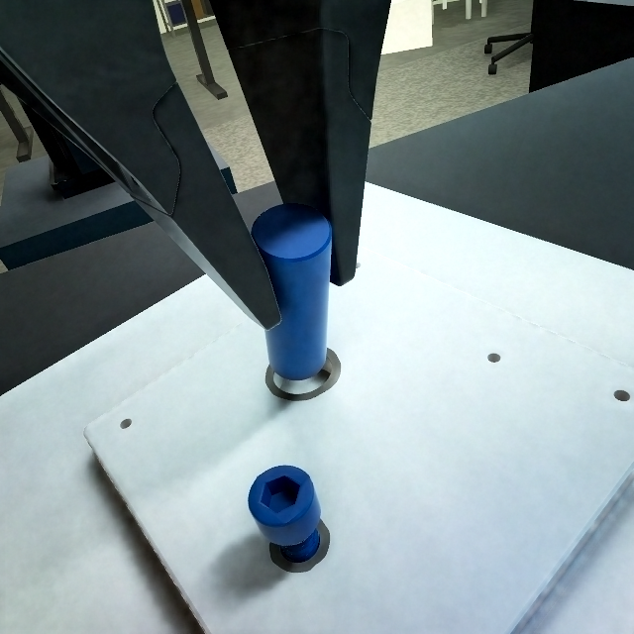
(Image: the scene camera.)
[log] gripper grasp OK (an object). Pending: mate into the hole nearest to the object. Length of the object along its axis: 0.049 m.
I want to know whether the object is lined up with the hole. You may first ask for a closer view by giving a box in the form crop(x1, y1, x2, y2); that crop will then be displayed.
crop(130, 180, 420, 470)
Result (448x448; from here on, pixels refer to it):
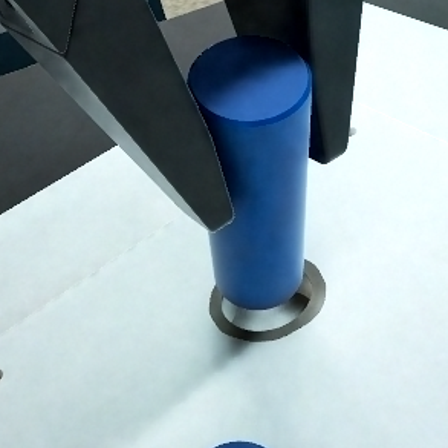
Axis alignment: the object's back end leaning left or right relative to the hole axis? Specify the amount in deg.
Right, 6.7 degrees
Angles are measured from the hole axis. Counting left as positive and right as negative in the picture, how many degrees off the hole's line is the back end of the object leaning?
-6.7°
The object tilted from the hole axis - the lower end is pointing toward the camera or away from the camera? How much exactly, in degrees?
Away, 16.9 degrees
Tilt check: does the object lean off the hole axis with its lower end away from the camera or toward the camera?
Away
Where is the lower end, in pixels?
(258, 271)
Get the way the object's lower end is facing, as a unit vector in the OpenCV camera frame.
[-0.01, 0.56, 0.83]
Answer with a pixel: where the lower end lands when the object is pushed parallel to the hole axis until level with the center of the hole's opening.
(265, 294)
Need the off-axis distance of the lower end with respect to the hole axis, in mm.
0.2 mm
